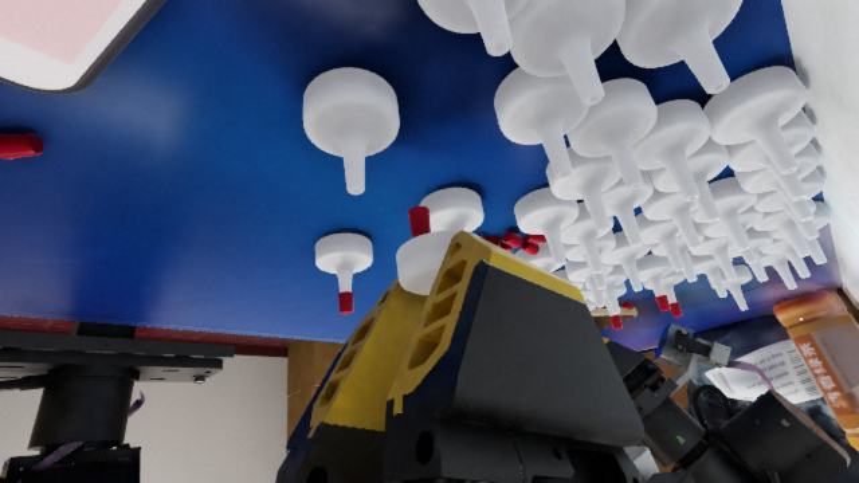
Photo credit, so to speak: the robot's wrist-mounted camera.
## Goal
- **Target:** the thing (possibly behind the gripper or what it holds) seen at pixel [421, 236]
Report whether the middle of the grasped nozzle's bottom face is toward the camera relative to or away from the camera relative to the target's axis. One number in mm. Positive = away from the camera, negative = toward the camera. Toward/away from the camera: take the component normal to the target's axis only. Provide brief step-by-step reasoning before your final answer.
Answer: Leading end at (440,251), target at (421,236)
Gap along the axis ≈ 7.1 mm
Pushed straight on, it lands at (437,233)
Its miss has a component of 0.2 px toward the camera
Scale that way ≈ 1.23 px/mm
Offset = 0.2 / 1.23 = 0.2 mm
So: -0.2
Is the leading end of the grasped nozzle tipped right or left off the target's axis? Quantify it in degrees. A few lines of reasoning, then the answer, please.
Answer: Leading end at (440,251)
10 mm back along its center line: (444,276)
If it were straight, that would be at (444,276)
The difference has a component of 0.0 px right
At about 2.85 px/mm, that's 0.0 / 2.85 = 0.0 mm
Its tail end leans asin(0.0 / 10) = 0° that way
So: 0°
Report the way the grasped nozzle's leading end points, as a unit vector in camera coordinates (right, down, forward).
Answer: [-0.12, -0.89, 0.44]
